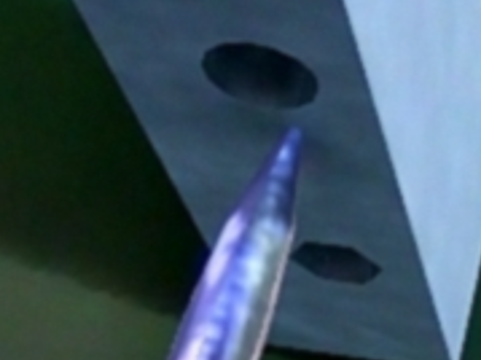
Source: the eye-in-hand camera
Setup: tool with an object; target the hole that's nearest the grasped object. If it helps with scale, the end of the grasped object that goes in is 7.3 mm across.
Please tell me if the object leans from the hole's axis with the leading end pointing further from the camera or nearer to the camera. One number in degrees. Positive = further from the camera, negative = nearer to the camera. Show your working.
If it were straight, the object would be seen about 62° from end-on
It's seen about 56° from end-on
Its back end leans 62 - 56 = 6° nearer to the camera, so its leading end points further from the camera
Answer: 6
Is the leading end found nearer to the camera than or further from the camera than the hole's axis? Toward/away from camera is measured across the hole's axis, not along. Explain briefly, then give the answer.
Leading end at (293, 132), hole at (260, 76)
Gap along the axis ≈ 0.5 mm
Pushed straight in, it lands at (294, 128)
Its miss has a component of 40.6 px further from the camera
Scale that way ≈ 4.63 px/mm
Offset = 40.6 / 4.63 = 8.8 mm
Answer: Further
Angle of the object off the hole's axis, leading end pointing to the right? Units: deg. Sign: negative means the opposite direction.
4
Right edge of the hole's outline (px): (318, 93)
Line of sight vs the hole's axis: 61 degrees
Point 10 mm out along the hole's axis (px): (236, 161)
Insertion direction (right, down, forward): [0.24, -0.91, 0.35]
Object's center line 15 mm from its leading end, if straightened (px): (260, 256)
